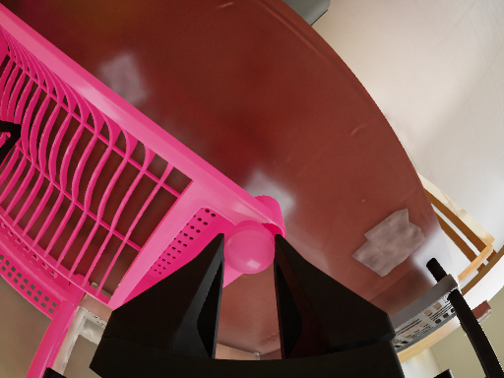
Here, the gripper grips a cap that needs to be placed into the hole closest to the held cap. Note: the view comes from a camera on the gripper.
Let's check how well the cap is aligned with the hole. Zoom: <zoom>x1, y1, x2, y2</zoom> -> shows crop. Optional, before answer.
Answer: <zoom>190, 180, 310, 300</zoom>
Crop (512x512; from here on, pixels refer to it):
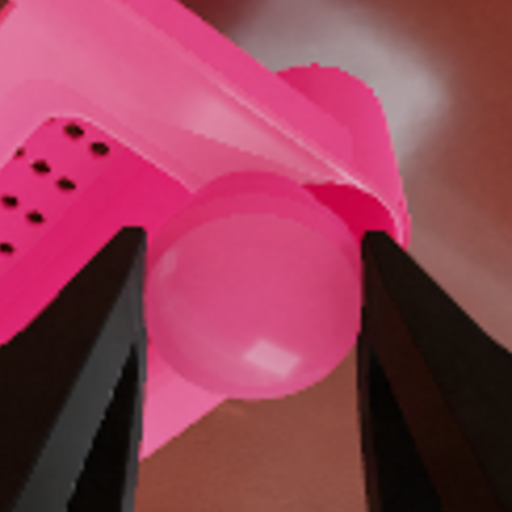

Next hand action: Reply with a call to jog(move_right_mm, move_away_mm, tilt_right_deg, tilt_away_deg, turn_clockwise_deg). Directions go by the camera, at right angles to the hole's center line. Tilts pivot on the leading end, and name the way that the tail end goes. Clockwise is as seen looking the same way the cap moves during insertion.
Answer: jog(10.2, 7.3, -1, 14, 0)

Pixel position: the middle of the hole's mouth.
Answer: (321, 243)

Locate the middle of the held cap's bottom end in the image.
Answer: (252, 240)

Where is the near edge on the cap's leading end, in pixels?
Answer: (247, 169)

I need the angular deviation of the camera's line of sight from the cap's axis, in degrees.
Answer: 27

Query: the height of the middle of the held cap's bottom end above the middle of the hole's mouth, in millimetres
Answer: 7.0

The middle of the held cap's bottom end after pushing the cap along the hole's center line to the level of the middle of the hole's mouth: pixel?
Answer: (252, 210)

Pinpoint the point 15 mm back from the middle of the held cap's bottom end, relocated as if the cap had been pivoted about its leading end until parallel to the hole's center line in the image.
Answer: (252, 314)
